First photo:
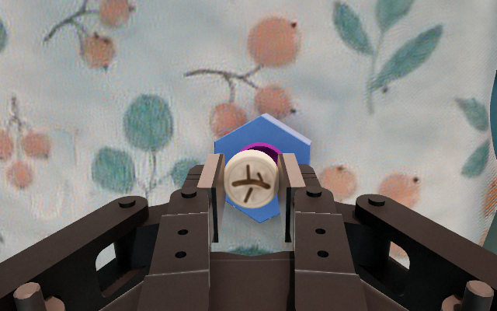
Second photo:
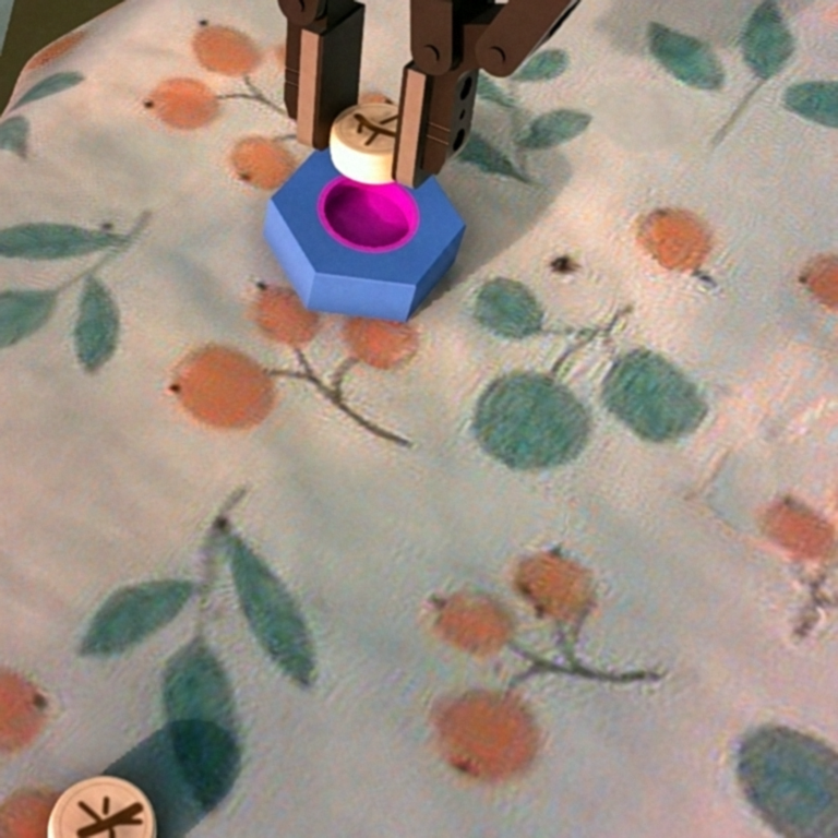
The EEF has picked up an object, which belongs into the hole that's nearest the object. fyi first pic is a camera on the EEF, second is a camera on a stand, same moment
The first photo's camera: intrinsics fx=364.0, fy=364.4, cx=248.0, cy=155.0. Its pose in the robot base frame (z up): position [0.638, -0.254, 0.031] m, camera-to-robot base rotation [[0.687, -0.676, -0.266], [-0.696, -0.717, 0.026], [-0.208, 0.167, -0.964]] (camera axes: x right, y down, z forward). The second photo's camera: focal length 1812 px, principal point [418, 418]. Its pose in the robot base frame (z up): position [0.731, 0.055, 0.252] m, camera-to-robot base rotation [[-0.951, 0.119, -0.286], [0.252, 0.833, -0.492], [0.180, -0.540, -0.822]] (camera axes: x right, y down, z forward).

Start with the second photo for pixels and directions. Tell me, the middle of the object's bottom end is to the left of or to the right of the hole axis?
left

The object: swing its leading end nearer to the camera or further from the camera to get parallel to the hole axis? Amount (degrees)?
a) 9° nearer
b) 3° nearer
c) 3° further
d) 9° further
d

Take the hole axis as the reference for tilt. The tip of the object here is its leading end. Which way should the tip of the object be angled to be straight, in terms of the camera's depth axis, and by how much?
Away from the camera, 9°

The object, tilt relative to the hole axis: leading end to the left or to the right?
right

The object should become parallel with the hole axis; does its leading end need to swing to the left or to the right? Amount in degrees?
9° left

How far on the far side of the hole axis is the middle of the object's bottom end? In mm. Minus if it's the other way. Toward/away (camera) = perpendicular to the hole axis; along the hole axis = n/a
-3.0
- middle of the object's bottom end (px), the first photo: [251, 175]
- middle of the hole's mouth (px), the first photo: [260, 170]
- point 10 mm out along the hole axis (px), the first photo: [256, 174]
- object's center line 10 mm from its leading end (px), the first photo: [251, 182]
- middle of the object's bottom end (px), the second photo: [375, 157]
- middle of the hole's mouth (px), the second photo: [368, 211]
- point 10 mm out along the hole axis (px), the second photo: [374, 189]
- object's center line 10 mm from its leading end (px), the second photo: [376, 128]
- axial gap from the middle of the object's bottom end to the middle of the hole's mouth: 26.8 mm
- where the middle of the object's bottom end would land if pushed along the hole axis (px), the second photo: [360, 217]
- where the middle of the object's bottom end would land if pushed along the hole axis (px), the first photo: [261, 164]
